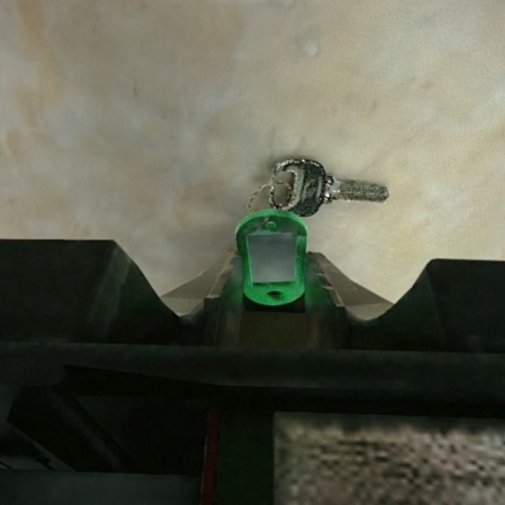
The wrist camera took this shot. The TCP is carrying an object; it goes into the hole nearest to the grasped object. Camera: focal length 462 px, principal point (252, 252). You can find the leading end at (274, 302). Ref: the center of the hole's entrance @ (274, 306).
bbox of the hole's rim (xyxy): [242, 300, 306, 313]
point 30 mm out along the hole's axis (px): (270, 264)
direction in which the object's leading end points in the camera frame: [0.06, 0.62, 0.78]
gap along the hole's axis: 2.8 mm
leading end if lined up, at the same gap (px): (273, 303)
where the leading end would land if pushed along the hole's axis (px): (274, 306)
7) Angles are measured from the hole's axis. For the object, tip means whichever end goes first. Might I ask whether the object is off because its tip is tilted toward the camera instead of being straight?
Yes
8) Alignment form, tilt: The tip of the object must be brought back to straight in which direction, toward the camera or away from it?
The tip must be brought back 5° away from the camera.
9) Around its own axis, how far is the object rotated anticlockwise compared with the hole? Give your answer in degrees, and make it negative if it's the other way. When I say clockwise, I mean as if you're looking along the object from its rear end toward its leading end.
6
